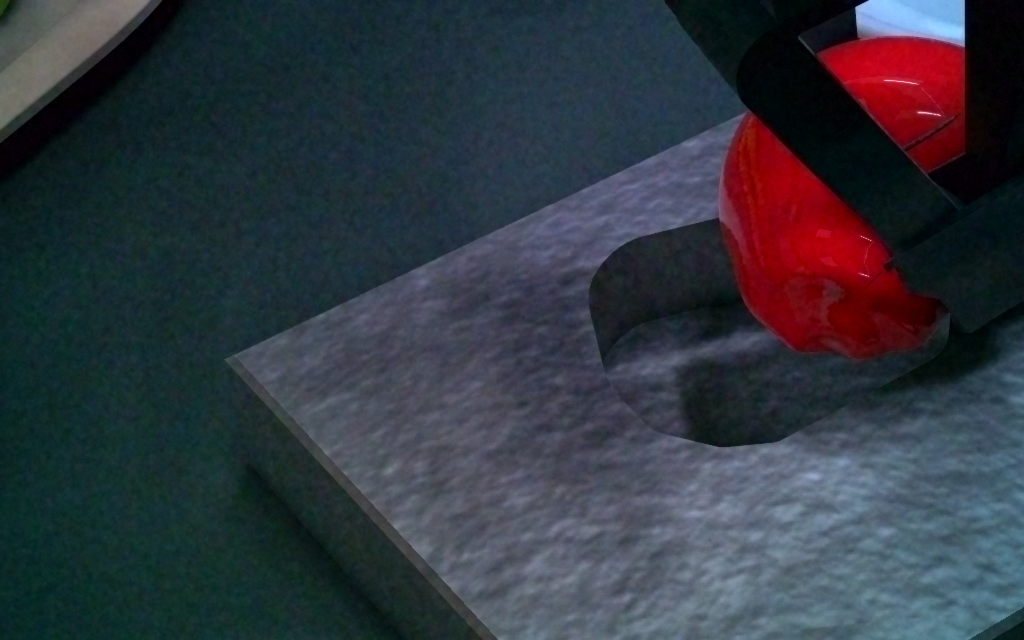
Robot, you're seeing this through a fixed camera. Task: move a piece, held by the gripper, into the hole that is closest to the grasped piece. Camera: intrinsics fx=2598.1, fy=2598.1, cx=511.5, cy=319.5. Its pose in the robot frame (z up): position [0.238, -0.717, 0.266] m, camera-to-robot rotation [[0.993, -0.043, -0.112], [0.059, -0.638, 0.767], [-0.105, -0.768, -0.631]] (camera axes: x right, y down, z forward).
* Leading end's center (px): (899,234)
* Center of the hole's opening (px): (765,317)
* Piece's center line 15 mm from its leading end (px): (884,152)
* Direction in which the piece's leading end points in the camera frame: [0.23, 0.76, 0.61]
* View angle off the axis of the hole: 50 degrees
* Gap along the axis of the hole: 9.8 mm
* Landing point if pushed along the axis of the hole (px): (899,286)

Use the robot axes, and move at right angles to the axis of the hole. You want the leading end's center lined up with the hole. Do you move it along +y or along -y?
-y

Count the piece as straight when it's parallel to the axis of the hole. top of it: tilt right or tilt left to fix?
right

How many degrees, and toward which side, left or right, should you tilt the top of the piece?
7 degrees, right

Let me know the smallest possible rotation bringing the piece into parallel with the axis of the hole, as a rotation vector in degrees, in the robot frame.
[0, 7, 0]

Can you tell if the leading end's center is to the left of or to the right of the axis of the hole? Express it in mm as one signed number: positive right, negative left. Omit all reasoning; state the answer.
19.8

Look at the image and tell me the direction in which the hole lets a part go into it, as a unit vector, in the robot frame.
[0.00, 0.00, -1.00]

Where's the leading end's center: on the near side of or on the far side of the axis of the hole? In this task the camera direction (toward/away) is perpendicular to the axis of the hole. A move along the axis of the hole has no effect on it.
Far side

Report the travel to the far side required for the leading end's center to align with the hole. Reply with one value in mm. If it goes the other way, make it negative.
-6.0
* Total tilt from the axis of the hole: 7 degrees
